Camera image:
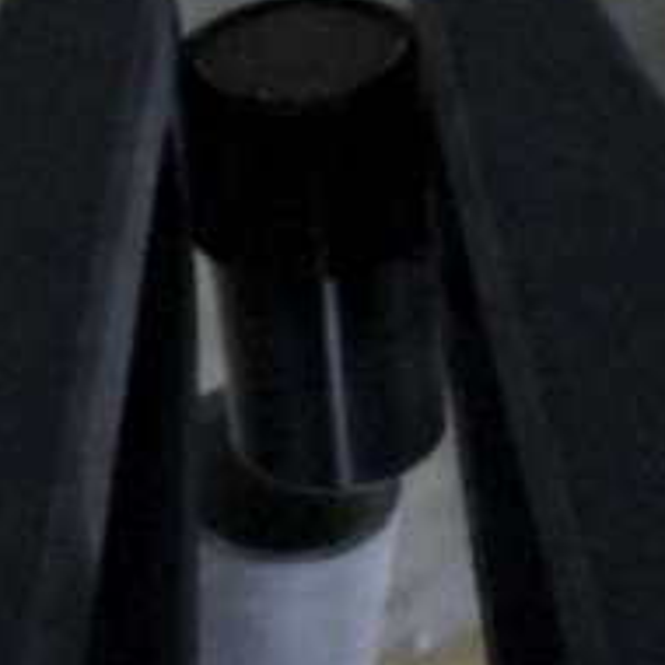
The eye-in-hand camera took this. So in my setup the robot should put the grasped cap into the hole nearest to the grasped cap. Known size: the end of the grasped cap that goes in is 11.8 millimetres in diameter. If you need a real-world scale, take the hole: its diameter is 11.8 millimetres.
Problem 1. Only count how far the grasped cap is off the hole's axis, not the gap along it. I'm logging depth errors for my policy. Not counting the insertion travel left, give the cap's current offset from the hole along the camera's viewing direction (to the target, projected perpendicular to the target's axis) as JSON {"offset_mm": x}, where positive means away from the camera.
{"offset_mm": -1.4}
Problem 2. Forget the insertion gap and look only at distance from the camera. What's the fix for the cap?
Move it away from the camera.
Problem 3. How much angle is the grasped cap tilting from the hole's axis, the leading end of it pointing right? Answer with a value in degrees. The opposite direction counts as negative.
11
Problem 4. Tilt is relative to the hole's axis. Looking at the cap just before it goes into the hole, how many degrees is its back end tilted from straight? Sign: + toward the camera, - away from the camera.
-11°
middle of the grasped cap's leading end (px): (340,431)
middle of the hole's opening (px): (277,468)
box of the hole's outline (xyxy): [169, 390, 385, 550]
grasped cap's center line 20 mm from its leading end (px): (307,112)
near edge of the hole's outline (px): (266,550)
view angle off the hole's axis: 42°
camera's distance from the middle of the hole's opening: 16.3 cm
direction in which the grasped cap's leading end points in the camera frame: [0.12, 0.85, 0.52]
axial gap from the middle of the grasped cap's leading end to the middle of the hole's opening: 5.0 mm
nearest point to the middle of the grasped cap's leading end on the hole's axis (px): (283,406)
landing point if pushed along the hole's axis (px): (332,493)
